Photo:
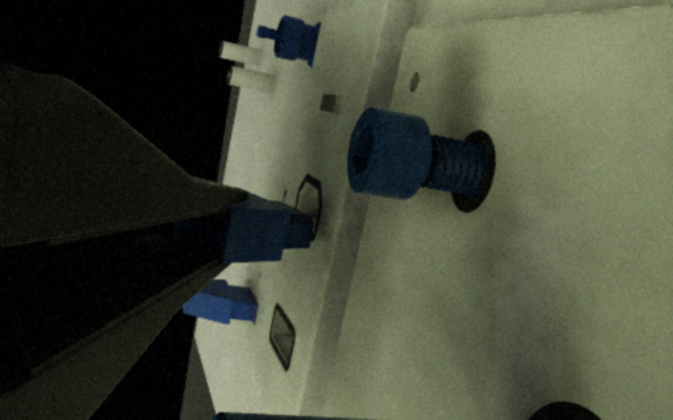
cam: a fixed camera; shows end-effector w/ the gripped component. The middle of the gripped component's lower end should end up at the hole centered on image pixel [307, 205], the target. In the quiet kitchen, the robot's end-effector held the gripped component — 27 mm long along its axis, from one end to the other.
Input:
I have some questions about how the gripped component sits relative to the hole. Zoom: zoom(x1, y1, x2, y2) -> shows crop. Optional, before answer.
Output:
zoom(130, 150, 380, 400)
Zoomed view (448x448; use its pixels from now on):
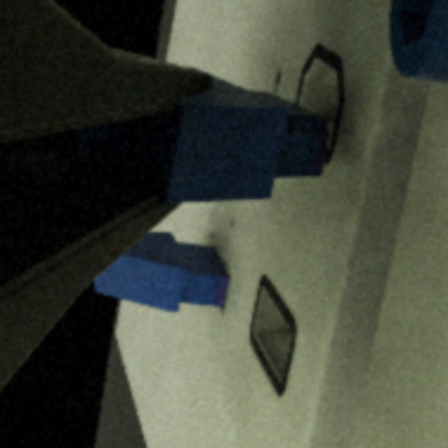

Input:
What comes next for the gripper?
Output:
Swing the gripped component's back end 6° up in the image and 26° away from the camera, pivoting on its leading end. Move the gripped component 5.1 mm up in the image and 12.1 mm away from the camera. Then guide it straight in.

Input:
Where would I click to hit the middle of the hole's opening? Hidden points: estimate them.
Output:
(318,99)

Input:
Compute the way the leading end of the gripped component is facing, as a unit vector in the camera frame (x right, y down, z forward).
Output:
[0.71, 0.02, 0.71]

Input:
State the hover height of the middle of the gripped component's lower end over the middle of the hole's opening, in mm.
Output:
7.3 mm

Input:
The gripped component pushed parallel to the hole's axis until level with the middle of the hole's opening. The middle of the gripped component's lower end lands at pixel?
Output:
(338,138)
